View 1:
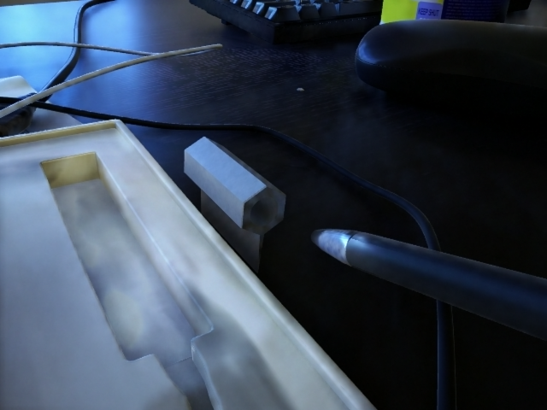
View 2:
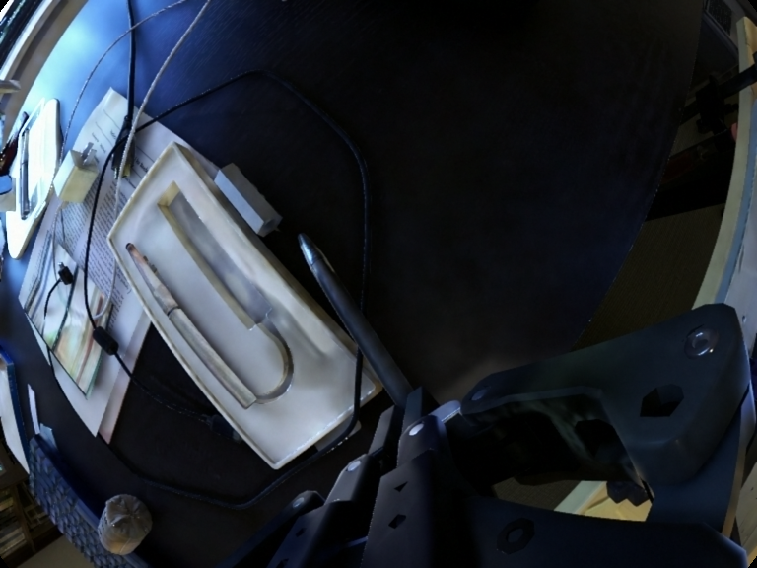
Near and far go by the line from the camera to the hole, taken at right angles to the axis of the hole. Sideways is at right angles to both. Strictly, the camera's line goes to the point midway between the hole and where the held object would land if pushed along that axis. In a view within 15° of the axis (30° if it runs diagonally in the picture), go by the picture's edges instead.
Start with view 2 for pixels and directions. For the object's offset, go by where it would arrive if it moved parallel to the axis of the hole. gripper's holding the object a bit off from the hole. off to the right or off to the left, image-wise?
to the right
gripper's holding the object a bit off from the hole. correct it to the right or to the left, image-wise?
to the left
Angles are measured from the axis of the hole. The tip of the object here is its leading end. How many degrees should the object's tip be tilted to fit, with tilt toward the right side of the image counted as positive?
-9°
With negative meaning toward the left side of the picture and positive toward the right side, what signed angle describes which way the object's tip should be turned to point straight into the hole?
-9°
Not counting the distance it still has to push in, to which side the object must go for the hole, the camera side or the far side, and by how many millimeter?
To the camera side, 0.7 mm.
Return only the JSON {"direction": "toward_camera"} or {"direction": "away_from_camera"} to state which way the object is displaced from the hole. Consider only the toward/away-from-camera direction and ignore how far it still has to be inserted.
{"direction": "away_from_camera"}
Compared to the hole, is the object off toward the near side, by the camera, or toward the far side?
Toward the far side, 0.7 mm.
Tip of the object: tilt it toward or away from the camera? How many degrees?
Toward, 21°
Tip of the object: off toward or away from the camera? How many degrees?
Away, 21°
